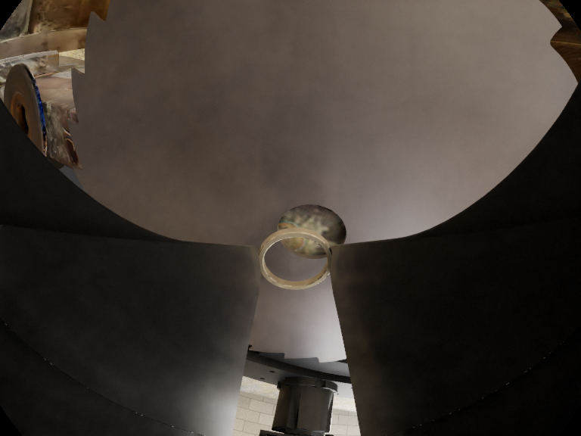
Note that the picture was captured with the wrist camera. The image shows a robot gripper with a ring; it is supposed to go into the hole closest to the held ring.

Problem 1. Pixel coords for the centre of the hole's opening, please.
(311,234)
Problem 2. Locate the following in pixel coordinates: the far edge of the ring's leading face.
(292,284)
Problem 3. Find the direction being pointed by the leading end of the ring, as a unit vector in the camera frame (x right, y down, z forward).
[0.01, -0.49, 0.87]
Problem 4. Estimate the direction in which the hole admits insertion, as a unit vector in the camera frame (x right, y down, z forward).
[0.15, -0.57, 0.81]
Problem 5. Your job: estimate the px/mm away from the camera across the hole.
1.8
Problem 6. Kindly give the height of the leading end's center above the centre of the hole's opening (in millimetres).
12.8 mm
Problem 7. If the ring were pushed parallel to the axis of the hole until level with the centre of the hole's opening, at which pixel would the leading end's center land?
(299,238)
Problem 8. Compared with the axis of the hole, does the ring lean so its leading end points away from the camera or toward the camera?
Away
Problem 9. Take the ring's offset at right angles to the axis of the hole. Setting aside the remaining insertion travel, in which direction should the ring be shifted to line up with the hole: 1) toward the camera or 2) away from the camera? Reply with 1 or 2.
1
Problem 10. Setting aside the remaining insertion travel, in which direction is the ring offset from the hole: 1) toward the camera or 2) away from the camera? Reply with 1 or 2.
2
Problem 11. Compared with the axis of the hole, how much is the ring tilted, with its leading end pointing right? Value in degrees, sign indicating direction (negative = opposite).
-8
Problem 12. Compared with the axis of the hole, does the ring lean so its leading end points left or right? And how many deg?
Left, 8 degrees
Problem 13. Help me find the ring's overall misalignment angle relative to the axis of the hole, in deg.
10 degrees
